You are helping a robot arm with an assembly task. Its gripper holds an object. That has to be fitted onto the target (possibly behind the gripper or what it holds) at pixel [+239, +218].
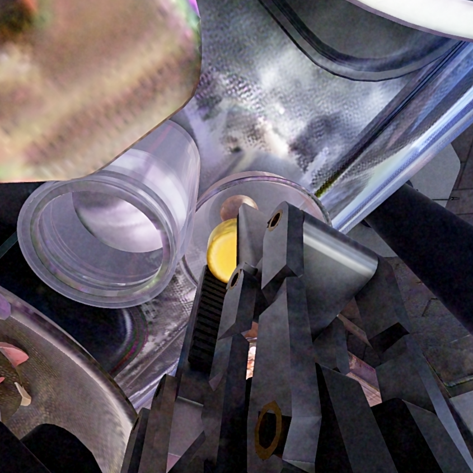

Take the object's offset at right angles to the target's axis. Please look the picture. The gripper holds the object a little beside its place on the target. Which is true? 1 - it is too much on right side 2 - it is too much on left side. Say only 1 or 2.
2
